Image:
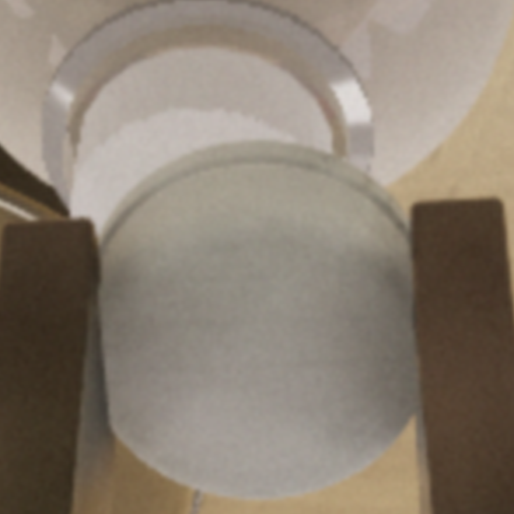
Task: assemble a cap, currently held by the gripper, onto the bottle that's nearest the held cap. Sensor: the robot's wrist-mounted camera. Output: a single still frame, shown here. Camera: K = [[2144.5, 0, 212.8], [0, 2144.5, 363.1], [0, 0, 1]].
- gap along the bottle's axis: 5.8 mm
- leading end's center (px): x=258, y=291
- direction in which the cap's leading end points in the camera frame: [0.02, -0.54, 0.84]

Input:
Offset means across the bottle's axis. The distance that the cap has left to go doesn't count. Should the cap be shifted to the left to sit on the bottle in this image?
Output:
Yes

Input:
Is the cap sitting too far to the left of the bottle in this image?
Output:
No

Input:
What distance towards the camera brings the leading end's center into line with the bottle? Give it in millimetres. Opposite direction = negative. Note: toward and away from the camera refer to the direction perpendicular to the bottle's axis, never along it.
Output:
2.8

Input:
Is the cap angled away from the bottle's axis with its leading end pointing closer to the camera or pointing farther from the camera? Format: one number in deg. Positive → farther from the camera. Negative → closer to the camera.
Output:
9.1

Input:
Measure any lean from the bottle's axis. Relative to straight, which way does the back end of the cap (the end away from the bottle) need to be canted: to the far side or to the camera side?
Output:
Far side
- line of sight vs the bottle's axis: 37.7°
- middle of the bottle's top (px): x=202, y=219
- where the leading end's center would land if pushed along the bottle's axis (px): x=259, y=248
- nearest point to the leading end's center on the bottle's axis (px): x=199, y=262

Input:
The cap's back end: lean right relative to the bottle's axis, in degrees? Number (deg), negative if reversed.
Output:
0.4
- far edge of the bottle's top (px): x=199, y=321
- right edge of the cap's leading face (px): x=428, y=298
